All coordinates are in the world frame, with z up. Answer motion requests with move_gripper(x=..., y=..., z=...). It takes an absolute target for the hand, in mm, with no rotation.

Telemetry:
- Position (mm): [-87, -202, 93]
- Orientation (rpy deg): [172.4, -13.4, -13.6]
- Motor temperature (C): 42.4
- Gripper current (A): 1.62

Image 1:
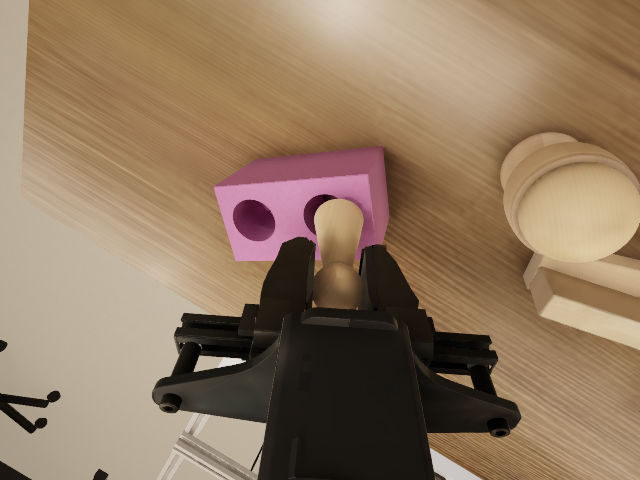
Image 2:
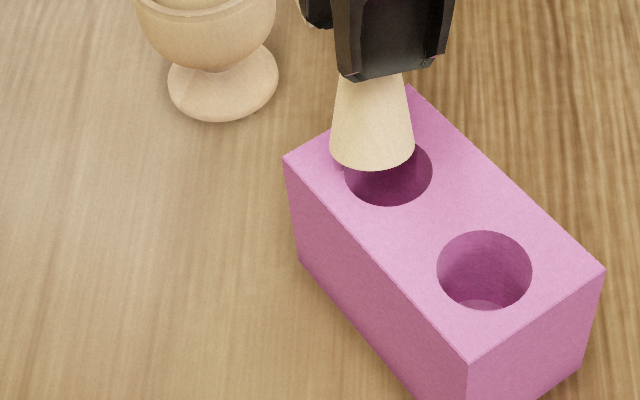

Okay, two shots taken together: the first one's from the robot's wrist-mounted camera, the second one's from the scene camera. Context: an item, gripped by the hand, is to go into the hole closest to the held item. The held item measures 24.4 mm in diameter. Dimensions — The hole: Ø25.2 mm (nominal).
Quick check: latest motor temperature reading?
42.4 C
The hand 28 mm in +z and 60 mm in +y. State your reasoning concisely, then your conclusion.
Now at [-87, -202, 93]
Move by [0, 60, 28]
x: -87 + 0 = -87
y: -202 + 60 = -142
z: 93 + 28 = 121
Answer: move_gripper(x=-87, y=-142, z=121)
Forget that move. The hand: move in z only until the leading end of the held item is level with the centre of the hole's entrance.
move_gripper(x=-87, y=-202, z=89)
